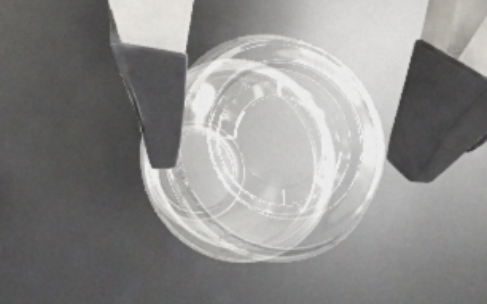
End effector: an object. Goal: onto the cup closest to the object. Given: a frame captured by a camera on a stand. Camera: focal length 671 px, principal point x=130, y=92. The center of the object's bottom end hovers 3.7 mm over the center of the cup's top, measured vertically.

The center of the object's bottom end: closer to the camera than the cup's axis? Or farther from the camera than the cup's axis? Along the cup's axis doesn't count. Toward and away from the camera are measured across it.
Farther
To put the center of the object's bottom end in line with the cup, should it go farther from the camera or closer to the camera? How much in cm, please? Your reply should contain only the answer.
Closer, 0.6 cm
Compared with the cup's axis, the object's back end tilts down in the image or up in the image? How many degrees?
Up, 2 deg
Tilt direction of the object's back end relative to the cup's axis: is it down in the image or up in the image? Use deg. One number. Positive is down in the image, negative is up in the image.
-2
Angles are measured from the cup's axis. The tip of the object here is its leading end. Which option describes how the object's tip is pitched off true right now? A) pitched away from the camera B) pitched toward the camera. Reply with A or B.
A
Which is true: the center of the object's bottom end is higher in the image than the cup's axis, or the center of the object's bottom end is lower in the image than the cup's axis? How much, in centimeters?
Higher, 0.1 cm
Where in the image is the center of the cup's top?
x=242, y=157
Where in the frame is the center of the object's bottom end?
x=272, y=144
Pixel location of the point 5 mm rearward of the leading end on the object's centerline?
x=281, y=140
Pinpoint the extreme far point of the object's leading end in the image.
x=372, y=112
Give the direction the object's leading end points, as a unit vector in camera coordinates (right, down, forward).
[-0.13, 0.22, 0.97]
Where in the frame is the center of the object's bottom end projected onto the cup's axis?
x=248, y=155
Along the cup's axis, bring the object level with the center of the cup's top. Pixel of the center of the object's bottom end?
x=266, y=146
